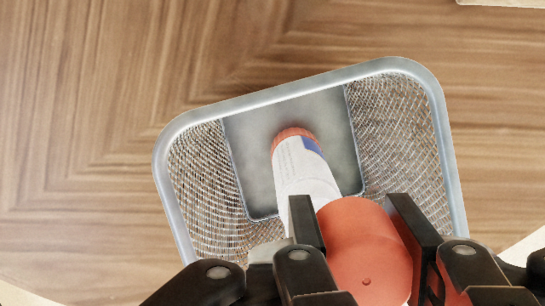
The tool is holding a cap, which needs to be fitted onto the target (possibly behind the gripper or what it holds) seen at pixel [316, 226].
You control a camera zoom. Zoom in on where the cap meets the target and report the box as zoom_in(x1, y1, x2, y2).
zoom_in(260, 60, 490, 290)
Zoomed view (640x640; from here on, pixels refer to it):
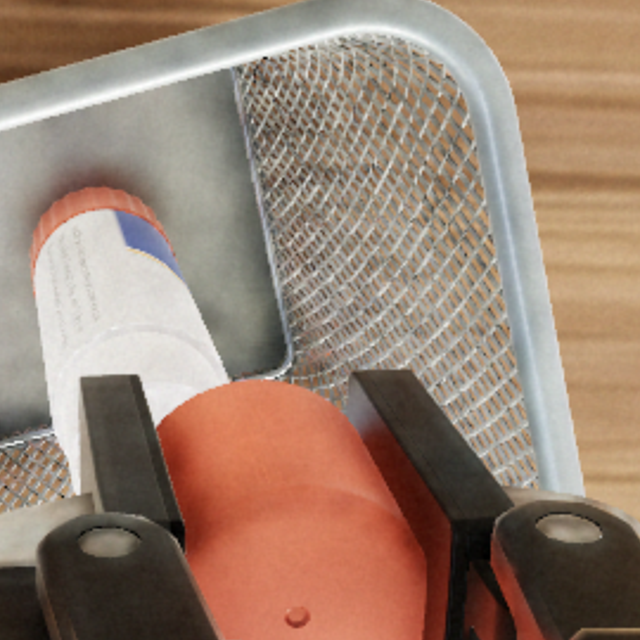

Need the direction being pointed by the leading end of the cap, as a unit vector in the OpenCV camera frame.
[-0.04, -0.31, 0.95]

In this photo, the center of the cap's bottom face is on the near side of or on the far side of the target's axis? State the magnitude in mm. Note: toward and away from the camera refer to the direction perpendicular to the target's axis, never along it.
Near side, 7.7 mm

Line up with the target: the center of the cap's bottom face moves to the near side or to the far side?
Far side

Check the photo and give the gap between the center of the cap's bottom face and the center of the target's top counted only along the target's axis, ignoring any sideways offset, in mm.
30.3 mm

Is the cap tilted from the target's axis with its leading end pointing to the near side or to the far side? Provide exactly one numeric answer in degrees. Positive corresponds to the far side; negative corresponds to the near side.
-1

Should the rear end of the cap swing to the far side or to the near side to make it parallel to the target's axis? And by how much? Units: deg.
Near side, 1 degree

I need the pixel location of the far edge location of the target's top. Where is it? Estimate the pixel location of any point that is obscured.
(184, 539)

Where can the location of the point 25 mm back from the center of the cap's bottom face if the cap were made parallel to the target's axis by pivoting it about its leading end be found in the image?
(297, 606)

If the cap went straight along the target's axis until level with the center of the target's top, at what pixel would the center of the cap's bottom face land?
(208, 389)

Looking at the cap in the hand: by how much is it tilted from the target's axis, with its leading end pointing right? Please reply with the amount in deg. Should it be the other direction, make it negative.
1

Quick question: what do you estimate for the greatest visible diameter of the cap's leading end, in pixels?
244 px

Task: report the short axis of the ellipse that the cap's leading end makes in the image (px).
216 px

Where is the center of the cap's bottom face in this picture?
(250, 491)

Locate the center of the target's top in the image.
(157, 464)

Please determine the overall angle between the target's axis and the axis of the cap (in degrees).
2 degrees

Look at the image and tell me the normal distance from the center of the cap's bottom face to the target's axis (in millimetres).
12.2 mm
